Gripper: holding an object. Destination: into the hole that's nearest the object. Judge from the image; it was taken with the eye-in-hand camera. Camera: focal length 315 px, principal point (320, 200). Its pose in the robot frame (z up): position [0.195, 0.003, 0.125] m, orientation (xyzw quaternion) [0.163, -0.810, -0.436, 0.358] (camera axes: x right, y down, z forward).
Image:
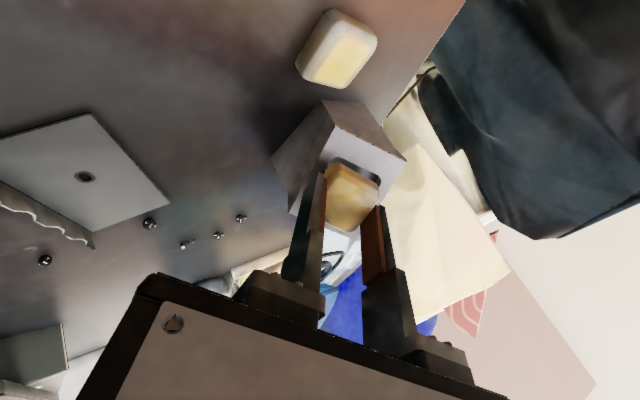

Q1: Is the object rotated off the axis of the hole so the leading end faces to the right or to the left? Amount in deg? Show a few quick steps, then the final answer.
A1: Leading end at (342, 194)
10 mm back along its center line: (344, 203)
If it were straight, that would be at (344, 202)
The difference has a component of 0.8 px to the left
At about 1.77 px/mm, that's 0.8 / 1.77 = 0.5 mm
Its tail end leans asin(0.5 / 10) = 3° that way, so its leading end points to the right
Answer: 3 degrees right

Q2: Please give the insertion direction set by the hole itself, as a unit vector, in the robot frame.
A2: [-0.60, 0.31, -0.73]

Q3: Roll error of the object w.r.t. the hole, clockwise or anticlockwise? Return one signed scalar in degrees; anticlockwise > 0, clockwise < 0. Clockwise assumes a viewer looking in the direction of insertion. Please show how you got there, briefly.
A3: Across its leading end, its midline runs from (327, 215) to (358, 172)
Matched to the hole, that would run from (328, 216) to (356, 171)
So it's rolled about 4° clockwise
Answer: -4

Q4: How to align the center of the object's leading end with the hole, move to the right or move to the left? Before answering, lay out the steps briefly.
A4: Leading end at (342, 194), hole at (345, 191)
Gap along the axis ≈ 3.4 mm
Pushed straight in, it lands at (341, 192)
Its miss has a component of 4.0 px to the left
Scale that way ≈ 1.66 px/mm
Offset = 4.0 / 1.66 = 2.4 mm
Answer: right

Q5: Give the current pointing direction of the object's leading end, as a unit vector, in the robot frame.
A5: [-0.61, 0.26, -0.75]

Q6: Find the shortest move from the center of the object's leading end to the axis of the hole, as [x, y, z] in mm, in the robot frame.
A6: [-1.6, -1.8, 0.5]
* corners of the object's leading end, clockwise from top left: (333, 158), (381, 185), (349, 226), (303, 204)
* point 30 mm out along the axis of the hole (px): (354, 216)
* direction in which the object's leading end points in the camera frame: [-0.06, -0.50, 0.87]
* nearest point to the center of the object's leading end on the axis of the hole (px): (345, 193)
